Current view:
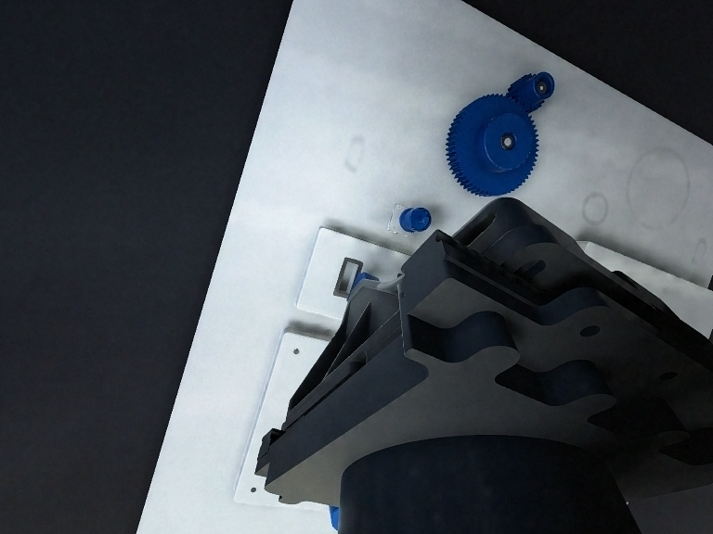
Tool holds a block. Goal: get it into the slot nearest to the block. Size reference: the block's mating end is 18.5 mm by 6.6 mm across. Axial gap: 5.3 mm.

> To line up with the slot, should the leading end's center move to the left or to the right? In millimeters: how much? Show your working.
Leading end at (357, 288), slot at (348, 278)
Gap along the axis ≈ 5.3 mm
Pushed straight in, it lands at (355, 286)
Its miss has a component of 7.1 px to the right
Scale that way ≈ 1.61 px/mm
Offset = 7.1 / 1.61 = 4.4 mm
So: Left, 4.4 mm

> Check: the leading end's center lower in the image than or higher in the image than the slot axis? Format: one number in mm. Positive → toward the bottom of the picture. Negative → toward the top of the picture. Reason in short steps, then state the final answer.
Leading end at (357, 288), slot at (348, 278)
Gap along the axis ≈ 5.3 mm
Pushed straight in, it lands at (355, 286)
Its miss has a component of 8.6 px toward the bottom of the picture
Scale that way ≈ 1.62 px/mm
Offset = 8.6 / 1.62 = 5.3 mm
So: 5.3

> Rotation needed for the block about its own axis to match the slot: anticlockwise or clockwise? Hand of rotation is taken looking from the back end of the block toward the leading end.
Anticlockwise
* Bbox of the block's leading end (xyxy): [346, 272, 368, 304]
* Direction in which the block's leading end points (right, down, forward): [-0.29, -0.14, 0.95]
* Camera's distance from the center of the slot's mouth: 19.2 cm
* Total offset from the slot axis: 6.9 mm
